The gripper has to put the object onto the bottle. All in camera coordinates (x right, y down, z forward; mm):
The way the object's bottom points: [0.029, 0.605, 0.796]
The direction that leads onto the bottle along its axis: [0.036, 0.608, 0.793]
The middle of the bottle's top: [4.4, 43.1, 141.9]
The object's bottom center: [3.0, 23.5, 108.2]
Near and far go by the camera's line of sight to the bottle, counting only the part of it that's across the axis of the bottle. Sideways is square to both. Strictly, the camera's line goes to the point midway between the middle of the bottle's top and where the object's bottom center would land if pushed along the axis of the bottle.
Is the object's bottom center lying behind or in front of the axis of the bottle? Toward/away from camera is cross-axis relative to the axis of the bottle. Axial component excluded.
In front
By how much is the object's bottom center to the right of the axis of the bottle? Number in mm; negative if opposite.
0.0
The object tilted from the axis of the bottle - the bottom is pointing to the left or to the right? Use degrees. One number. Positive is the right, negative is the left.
0
